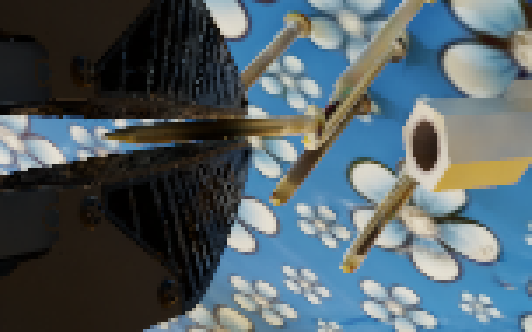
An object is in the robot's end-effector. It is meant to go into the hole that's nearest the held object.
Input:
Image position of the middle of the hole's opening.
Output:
[425, 145]
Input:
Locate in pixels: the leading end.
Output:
[323, 123]
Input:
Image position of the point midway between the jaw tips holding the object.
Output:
[230, 128]
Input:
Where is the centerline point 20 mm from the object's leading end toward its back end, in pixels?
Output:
[238, 128]
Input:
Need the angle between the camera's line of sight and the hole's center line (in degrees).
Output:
59
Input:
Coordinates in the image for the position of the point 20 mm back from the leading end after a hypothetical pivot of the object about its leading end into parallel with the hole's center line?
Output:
[240, 127]
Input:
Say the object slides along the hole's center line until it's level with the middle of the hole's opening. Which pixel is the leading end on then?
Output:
[420, 118]
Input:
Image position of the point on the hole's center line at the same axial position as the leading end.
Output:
[327, 152]
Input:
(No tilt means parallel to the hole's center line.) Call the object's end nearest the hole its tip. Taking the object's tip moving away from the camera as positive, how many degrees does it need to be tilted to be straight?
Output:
4°
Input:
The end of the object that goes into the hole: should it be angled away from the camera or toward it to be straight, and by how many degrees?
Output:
Away from the camera, 4°
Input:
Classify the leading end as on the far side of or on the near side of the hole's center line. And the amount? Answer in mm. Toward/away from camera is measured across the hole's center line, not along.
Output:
2 mm to the far side
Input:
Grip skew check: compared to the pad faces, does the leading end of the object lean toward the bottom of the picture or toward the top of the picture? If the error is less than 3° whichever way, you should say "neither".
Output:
neither
